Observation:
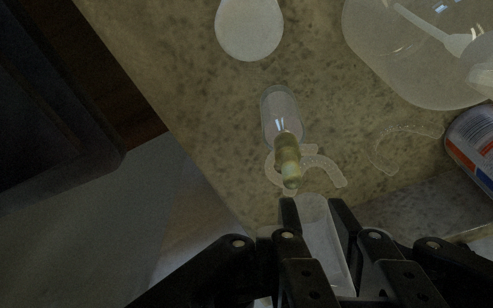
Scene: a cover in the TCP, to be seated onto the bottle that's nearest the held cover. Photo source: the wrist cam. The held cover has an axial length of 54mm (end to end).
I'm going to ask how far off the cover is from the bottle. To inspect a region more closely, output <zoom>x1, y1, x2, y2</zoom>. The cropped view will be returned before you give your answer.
<zoom>190, 120, 360, 290</zoom>
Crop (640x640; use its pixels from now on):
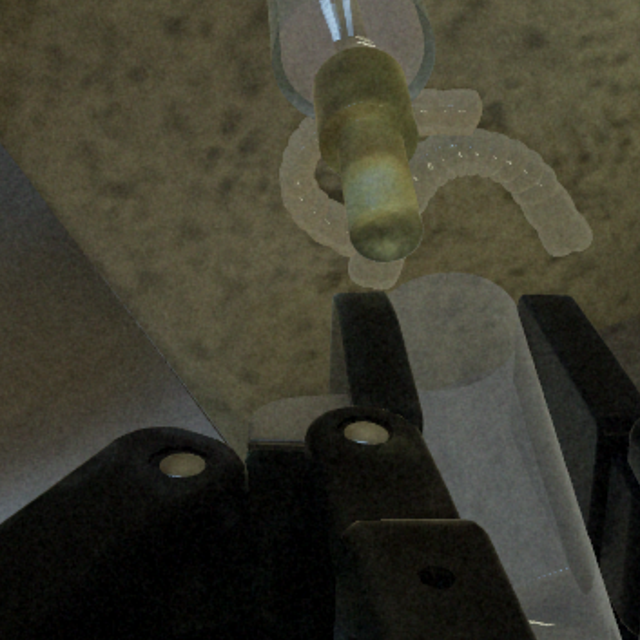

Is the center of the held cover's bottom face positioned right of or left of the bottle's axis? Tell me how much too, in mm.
Right, 5.3 mm

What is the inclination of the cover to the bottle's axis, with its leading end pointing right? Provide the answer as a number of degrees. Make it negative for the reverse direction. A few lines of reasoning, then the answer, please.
Leading end at (443, 333)
30 mm back along its center line: (483, 497)
If it were straight, that would be at (481, 504)
The difference has a component of 3.3 px right
At about 8.64 px/mm, that's 3.3 / 8.64 = 0.4 mm
Its tail end leans asin(0.4 / 30) = 1° that way, so its leading end points left
Answer: -1

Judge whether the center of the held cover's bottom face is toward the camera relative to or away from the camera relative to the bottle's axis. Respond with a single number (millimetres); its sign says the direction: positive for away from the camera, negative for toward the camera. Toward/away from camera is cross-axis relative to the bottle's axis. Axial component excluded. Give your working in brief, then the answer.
Leading end at (443, 333), bottle at (387, 236)
Gap along the axis ≈ 31.4 mm
Pushed straight on, it lands at (413, 201)
Its miss has a component of 29.9 px toward the camera
Scale that way ≈ 4.95 px/mm
Offset = 29.9 / 4.95 = 6.0 mm
Answer: -6.0

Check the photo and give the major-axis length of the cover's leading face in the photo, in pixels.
156 px

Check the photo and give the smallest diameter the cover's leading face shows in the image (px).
117 px

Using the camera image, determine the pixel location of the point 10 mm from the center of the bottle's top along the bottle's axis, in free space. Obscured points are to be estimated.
(394, 275)

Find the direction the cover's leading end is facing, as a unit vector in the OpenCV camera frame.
[0.01, -0.50, 0.87]
